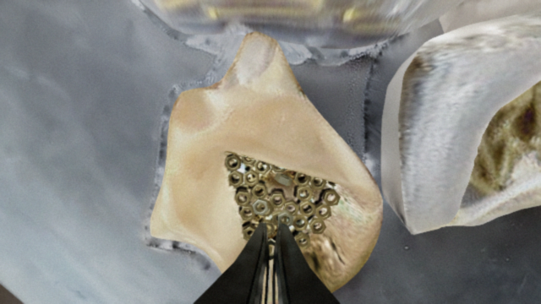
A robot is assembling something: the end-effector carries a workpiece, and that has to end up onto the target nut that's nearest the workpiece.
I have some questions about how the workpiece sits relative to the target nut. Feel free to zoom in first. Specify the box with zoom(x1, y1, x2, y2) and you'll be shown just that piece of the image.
zoom(220, 180, 320, 280)
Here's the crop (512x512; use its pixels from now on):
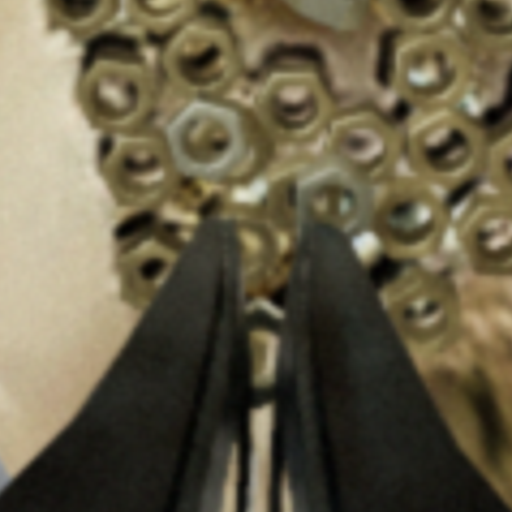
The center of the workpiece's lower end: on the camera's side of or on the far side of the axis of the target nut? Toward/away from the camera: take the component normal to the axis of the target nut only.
far side
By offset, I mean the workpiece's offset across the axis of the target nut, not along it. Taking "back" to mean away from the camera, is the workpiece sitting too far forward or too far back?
too far back
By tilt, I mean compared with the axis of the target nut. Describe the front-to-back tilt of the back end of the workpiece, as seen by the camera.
Leaning toward the camera
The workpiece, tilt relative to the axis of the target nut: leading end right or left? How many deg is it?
0°
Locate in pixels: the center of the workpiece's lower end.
(259, 347)
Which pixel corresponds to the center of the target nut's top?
(238, 251)
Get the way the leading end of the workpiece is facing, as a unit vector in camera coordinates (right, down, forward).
[0.01, 0.19, 0.98]
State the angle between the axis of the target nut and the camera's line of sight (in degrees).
27°
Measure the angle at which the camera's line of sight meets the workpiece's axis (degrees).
14°
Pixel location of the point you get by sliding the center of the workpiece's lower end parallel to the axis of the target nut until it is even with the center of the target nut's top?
(264, 286)
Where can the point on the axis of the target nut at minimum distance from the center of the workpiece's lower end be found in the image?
(231, 308)
